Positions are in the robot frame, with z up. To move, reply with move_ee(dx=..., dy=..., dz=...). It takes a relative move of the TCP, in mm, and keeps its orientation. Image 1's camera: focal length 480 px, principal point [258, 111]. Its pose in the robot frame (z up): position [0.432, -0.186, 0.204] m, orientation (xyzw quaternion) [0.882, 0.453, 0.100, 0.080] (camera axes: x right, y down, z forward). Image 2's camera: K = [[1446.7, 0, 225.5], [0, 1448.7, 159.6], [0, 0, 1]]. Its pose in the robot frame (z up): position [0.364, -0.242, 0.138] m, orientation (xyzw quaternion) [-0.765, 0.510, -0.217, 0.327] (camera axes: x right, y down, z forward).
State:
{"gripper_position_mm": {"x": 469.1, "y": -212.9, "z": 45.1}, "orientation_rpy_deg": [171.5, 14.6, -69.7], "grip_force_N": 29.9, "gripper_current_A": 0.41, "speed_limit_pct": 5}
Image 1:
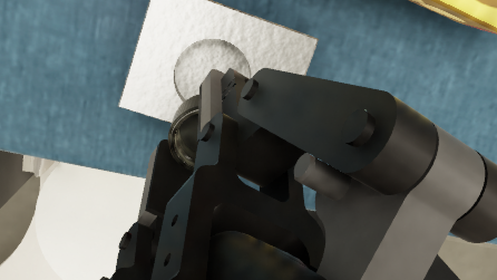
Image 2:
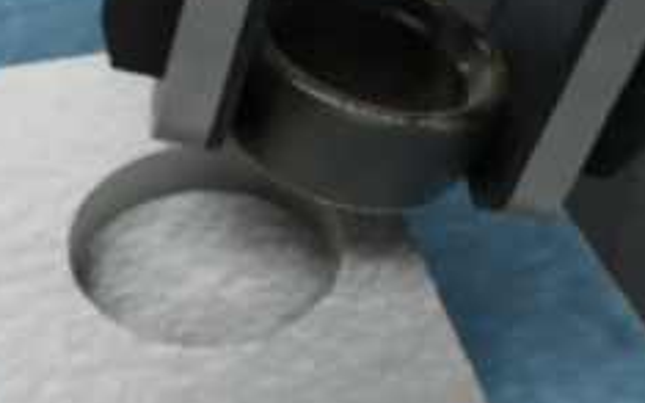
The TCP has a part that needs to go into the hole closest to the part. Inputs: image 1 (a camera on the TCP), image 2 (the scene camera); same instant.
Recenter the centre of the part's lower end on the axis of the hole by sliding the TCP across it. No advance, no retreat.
move_ee(dx=-12.2, dy=9.8, dz=0.0)
